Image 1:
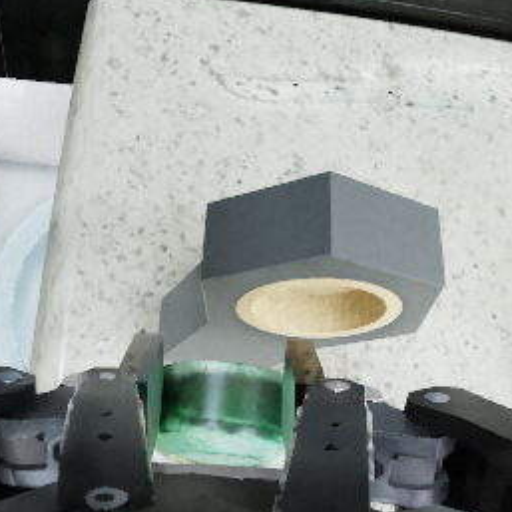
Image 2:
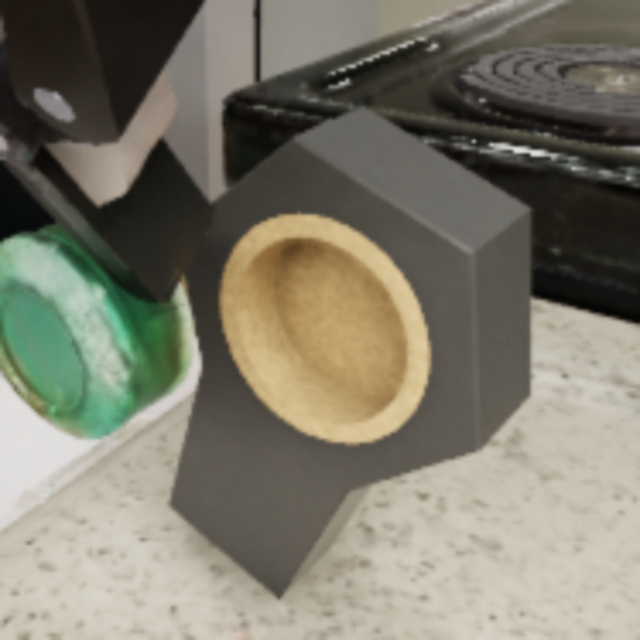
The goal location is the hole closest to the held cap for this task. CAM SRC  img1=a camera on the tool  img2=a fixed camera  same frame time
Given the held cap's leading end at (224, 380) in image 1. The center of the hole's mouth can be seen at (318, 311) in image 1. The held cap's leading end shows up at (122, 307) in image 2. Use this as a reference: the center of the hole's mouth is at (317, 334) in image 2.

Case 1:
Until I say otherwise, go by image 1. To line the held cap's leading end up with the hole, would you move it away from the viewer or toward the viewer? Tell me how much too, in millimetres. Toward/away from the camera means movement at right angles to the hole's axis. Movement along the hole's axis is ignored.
away, 14 mm
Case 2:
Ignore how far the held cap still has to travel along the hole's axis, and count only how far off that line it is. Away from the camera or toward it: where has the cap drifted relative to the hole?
Toward it
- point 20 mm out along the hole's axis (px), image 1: (318, 374)
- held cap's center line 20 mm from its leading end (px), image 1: (218, 451)
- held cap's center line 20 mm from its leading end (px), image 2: (46, 346)
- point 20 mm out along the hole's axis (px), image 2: (260, 375)
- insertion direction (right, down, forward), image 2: [0.61, -0.46, 0.64]
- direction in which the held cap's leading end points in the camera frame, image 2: [0.63, -0.45, 0.64]
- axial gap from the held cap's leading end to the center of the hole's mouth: 27 mm
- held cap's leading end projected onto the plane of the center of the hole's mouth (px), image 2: (206, 262)
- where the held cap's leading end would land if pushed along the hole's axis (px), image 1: (229, 291)
